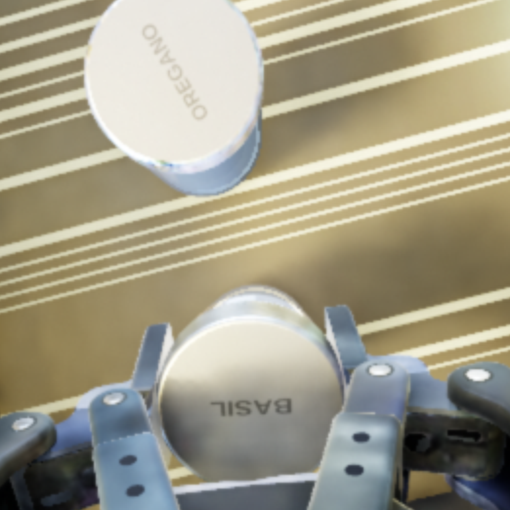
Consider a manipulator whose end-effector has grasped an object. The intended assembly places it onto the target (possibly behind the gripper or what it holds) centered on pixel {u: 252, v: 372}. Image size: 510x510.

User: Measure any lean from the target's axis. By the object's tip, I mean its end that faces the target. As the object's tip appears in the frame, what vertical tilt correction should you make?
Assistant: Tip tilted down
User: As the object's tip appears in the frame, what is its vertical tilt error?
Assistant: Tip tilted up
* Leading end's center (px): x=251, y=386
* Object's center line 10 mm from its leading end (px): x=251, y=403
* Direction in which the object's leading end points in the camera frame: [0.03, -0.35, 0.94]
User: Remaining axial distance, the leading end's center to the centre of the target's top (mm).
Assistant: Hard to tell when looking along the axis: about 9 to 29 mm. A look from the side would settle it.
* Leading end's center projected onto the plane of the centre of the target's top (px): x=253, y=372
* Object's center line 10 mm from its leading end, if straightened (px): x=251, y=394
